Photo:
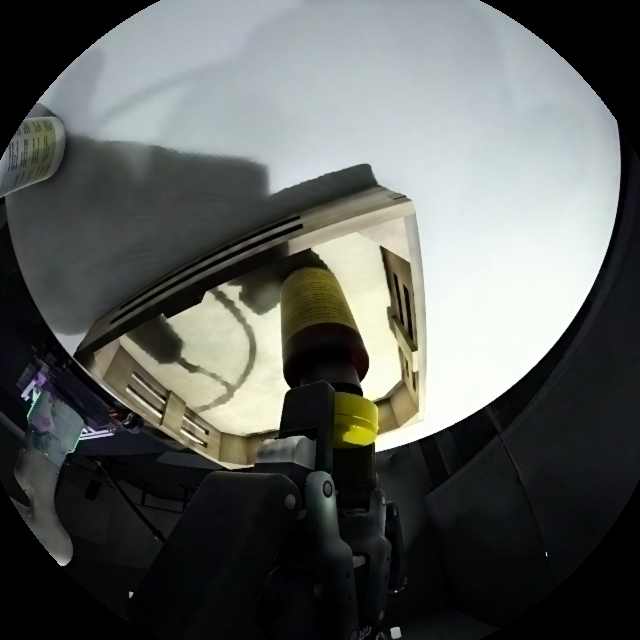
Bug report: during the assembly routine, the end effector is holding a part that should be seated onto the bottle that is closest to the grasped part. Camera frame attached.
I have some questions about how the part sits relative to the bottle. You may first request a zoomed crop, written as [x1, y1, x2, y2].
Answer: [270, 320, 400, 450]
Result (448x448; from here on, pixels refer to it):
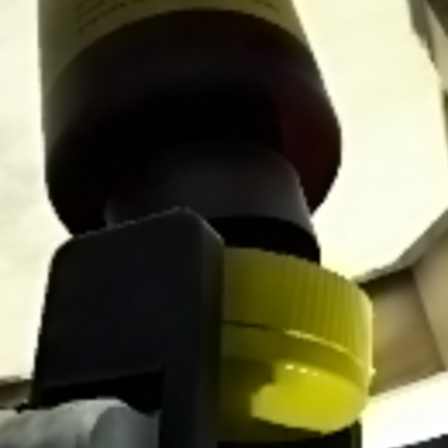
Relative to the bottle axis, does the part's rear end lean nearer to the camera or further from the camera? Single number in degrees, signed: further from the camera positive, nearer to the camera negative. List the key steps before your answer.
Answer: If it were straight, the part would be seen about 60° from end-on
It's seen about 66° from end-on
Its rear end leans 66 - 60 = 6° further from the camera, so its leading end points nearer to the camera
Answer: 6
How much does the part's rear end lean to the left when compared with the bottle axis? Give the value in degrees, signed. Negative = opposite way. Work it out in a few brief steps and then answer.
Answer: Leading end at (229,311)
10 mm back along its center line: (223,376)
If it were straight, that would be at (243,372)
The difference has a component of 20.4 px to the left
At about 7.43 px/mm, that's 20.4 / 7.43 = 2.7 mm
Its rear end leans asin(2.7 / 10) = 16° that way, so its leading end points to the right
Answer: 16
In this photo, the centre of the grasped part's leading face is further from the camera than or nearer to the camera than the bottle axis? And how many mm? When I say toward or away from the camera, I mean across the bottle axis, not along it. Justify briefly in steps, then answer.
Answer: Leading end at (229,311), bottle at (219,279)
Gap along the axis ≈ 9.0 mm
Pushed straight on, it lands at (218,260)
Its miss has a component of 18.7 px nearer to the camera
Scale that way ≈ 3.53 px/mm
Offset = 18.7 / 3.53 = 5.3 mm
Answer: 5.3 mm nearer
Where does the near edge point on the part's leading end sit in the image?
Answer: (211,244)
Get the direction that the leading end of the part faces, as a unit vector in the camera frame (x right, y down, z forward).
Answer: [0.12, -0.71, 0.69]
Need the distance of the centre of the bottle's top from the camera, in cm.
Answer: 13.1 cm
